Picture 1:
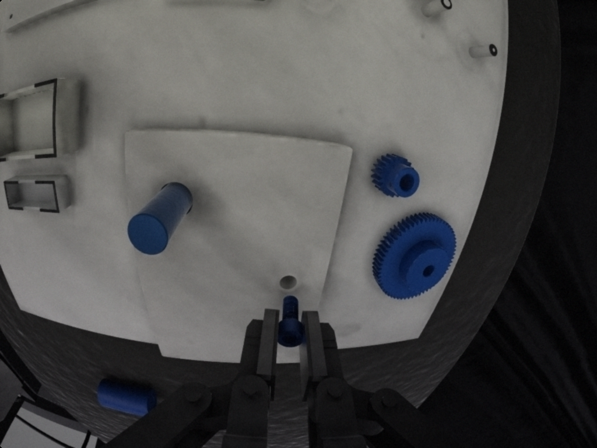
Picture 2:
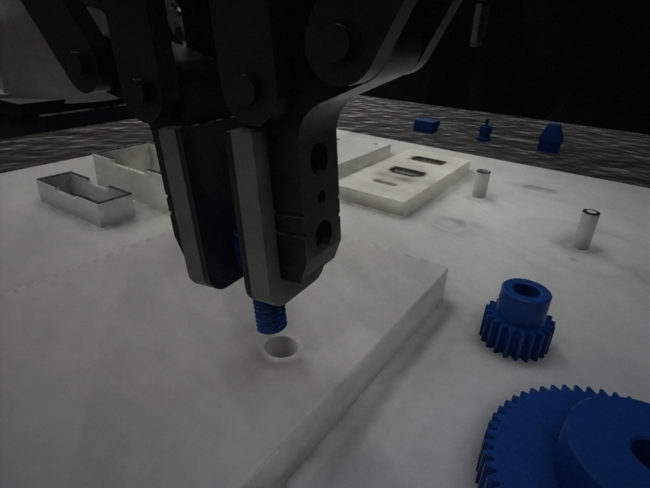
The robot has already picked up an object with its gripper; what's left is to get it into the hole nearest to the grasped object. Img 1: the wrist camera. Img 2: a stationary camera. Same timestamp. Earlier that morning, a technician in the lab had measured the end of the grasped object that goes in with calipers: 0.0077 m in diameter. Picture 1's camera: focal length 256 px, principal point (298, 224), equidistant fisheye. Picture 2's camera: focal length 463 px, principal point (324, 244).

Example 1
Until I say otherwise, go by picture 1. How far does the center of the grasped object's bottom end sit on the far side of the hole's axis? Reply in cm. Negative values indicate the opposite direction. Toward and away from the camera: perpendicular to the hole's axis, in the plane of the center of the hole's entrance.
0.48
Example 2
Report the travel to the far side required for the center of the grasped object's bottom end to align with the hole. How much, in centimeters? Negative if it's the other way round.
-0.48
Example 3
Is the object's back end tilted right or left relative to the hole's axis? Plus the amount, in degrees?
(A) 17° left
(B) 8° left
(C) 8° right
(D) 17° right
B
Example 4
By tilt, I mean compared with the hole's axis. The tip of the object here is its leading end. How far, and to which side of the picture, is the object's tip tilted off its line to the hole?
8° to the right
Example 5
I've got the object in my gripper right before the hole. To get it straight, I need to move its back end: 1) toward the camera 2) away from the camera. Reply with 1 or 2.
2
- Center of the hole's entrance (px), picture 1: (288, 282)
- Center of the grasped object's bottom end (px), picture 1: (290, 300)
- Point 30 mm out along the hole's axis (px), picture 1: (296, 322)
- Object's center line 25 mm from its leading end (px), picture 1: (289, 336)
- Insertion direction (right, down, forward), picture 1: [-0.15, -0.41, 0.90]
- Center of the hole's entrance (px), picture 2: (281, 345)
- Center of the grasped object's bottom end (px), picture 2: (272, 327)
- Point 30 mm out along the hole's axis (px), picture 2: (282, 246)
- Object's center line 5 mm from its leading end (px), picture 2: (269, 309)
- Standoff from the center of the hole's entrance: 0.93 cm
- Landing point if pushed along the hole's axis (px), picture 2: (272, 356)
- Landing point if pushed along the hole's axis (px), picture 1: (288, 289)
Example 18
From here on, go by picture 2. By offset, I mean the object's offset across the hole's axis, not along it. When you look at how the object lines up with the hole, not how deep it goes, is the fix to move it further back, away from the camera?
Yes
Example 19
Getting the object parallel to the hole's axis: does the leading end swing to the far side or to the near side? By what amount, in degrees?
Far side, 5°
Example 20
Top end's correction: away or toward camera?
toward
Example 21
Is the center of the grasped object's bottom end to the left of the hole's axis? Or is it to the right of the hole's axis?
Left
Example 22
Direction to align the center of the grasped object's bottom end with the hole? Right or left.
Right
